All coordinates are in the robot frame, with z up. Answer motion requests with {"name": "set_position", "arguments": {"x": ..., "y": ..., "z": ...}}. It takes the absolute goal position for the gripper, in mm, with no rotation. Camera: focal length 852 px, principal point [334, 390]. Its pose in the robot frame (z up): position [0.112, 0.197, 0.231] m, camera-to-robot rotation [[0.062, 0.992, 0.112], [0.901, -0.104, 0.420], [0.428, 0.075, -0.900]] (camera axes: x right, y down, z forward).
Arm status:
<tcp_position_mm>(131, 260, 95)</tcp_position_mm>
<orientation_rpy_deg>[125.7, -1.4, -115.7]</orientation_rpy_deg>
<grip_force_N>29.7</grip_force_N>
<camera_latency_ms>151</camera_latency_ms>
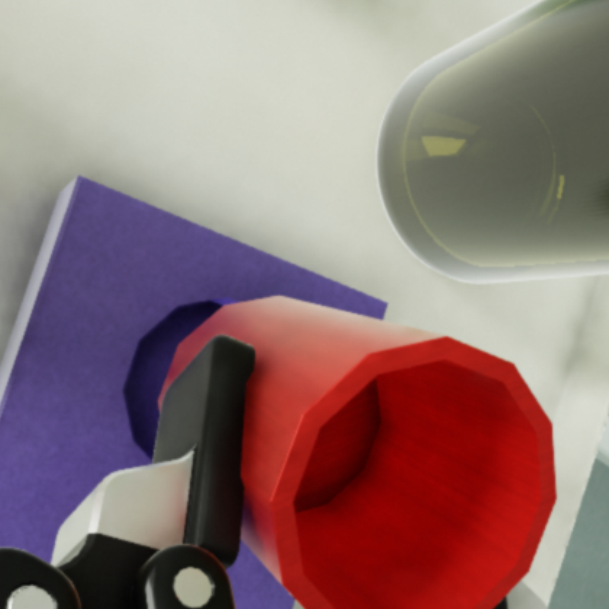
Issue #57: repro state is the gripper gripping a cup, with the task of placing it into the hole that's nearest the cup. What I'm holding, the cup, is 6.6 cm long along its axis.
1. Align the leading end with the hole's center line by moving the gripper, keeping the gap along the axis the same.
{"name": "set_position", "arguments": {"x": 131, "y": 260, "z": 95}}

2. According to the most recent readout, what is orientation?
[125.7, -1.4, -115.7]
